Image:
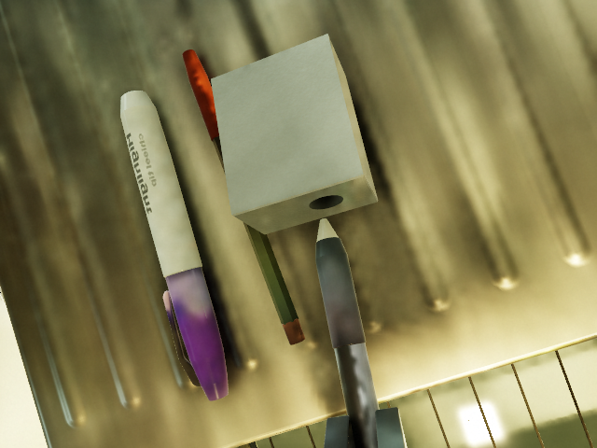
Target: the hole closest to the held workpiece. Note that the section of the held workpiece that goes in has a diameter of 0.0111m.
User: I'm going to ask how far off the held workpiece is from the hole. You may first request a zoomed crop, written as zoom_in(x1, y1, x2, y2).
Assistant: zoom_in(220, 120, 400, 300)
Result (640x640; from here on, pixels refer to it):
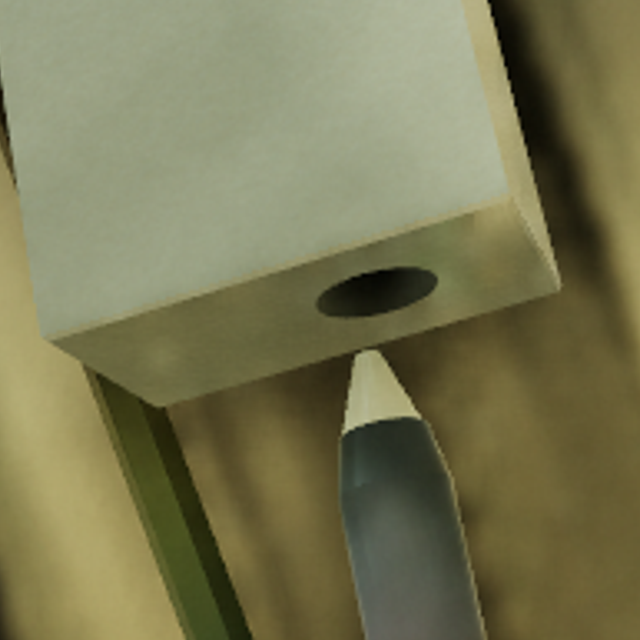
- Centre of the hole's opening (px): [376, 293]
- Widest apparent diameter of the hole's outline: 126 px
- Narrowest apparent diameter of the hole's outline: 44 px
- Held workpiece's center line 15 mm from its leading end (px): [397, 499]
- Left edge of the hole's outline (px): [315, 307]
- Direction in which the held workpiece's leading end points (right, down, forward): [-0.18, -0.94, 0.30]
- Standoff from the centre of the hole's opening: 3.9 mm
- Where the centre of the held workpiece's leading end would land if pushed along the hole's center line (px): [358, 317]
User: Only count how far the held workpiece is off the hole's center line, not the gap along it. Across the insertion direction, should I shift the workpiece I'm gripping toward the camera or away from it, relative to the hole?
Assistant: I should shift it toward the camera.
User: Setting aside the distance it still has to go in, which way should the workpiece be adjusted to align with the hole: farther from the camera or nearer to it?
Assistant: Nearer
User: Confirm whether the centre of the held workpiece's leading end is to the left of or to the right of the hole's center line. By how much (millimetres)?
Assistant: 2.2 mm left
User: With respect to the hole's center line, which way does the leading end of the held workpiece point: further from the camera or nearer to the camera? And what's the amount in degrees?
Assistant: 1 deg nearer
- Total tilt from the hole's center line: 1 deg
